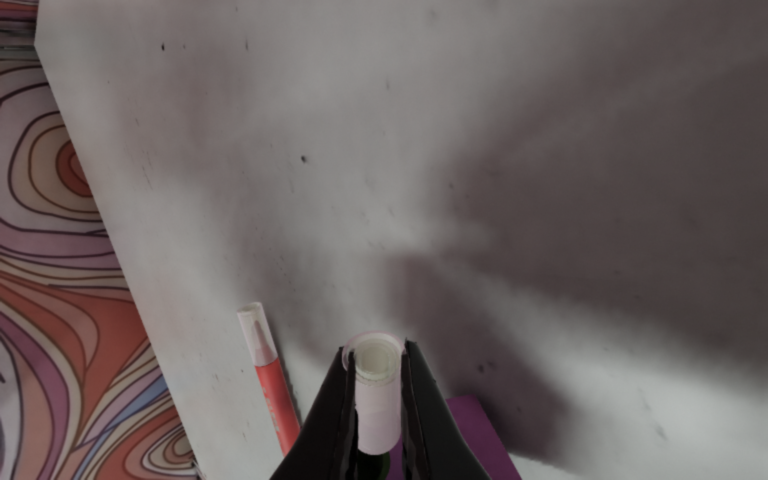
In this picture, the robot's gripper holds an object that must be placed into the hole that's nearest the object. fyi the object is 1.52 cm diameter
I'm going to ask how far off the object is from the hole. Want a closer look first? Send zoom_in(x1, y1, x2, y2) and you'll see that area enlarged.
zoom_in(270, 240, 510, 480)
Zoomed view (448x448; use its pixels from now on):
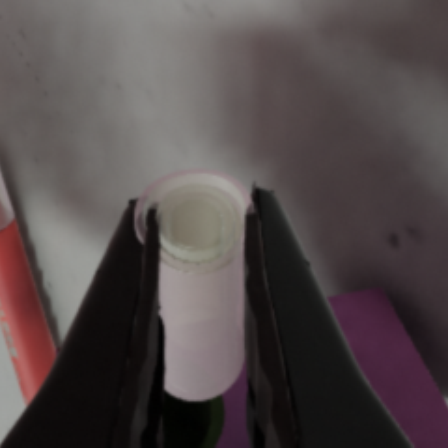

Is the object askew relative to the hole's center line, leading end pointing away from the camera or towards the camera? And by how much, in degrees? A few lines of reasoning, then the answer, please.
If it were straight, the object would be seen about 39° from end-on
It's seen about 24° from end-on
Its rear end leans 39 - 24 = 15° towards the camera, so its leading end points away from the camera
Final answer: Away, 15°

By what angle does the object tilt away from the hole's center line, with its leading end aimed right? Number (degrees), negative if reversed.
0

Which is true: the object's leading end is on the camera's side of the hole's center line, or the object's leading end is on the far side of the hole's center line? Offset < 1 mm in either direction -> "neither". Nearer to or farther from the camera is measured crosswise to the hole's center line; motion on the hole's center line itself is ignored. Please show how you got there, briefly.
Leading end at [196, 349], hole at [159, 412]
Gap along the axis ≈ 8.2 mm
Pushed straight in, it lands at [196, 384]
Its miss has a component of 25.7 px away from the camera
Scale that way ≈ 5.86 px/mm
Offset = 25.7 / 5.86 = 4.4 mm
Final answer: Far side

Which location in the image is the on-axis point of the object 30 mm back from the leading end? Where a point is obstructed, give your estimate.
[195, 244]

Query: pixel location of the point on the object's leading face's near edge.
[199, 401]

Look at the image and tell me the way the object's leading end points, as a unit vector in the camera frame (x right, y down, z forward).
[-0.01, 0.77, 0.64]

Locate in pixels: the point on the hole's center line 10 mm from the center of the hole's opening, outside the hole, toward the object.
[157, 369]
